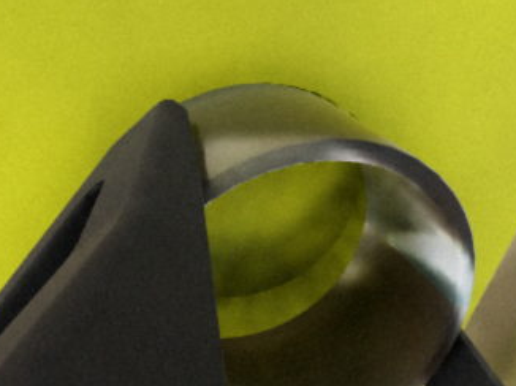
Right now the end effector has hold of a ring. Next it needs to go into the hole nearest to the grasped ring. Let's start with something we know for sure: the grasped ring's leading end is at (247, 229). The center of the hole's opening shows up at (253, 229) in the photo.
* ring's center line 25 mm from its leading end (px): (295, 308)
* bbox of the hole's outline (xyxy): [99, 83, 392, 346]
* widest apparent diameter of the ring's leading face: 300 px
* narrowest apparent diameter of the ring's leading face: 253 px
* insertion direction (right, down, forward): [-0.20, -0.42, 0.89]
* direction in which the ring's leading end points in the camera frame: [-0.30, -0.39, 0.87]
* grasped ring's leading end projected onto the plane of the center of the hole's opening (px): (243, 219)

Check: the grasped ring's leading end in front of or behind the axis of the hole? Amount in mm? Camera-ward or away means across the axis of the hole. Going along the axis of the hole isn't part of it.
in front, 2.9 mm

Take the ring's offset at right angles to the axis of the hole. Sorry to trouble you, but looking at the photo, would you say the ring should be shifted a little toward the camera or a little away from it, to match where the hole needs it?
away

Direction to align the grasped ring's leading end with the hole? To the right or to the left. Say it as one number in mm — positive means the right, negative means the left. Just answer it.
1.1
